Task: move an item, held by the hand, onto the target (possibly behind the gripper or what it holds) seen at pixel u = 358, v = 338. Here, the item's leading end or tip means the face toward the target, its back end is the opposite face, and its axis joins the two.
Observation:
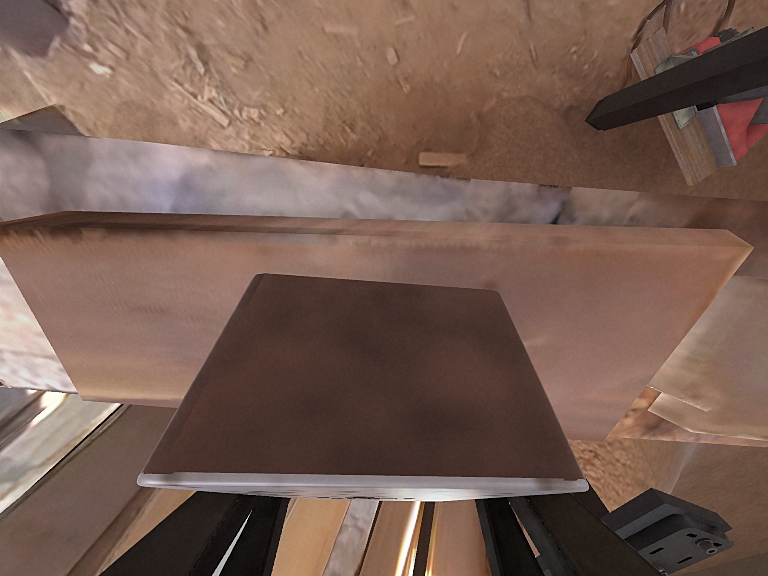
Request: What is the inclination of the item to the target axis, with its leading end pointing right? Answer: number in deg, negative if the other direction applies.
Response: -3

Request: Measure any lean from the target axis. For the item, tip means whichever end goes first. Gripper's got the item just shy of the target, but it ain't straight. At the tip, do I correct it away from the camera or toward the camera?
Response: Away

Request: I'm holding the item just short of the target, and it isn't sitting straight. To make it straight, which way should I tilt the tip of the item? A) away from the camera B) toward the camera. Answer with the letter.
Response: A

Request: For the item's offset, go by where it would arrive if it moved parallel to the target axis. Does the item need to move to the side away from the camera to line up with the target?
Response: Yes

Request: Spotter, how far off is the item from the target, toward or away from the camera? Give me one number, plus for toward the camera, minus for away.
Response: +2.6 mm

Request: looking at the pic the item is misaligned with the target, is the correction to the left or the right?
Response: to the left

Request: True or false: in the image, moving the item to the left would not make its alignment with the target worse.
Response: True
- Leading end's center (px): [382, 384]
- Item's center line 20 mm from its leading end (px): [382, 439]
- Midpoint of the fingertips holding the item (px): [382, 399]
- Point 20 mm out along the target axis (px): [353, 362]
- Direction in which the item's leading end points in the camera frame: [0.01, -0.73, 0.69]
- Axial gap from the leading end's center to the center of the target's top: 34.7 mm
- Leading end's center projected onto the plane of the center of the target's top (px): [384, 336]
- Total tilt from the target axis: 24 degrees
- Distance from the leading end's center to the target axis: 14.5 mm
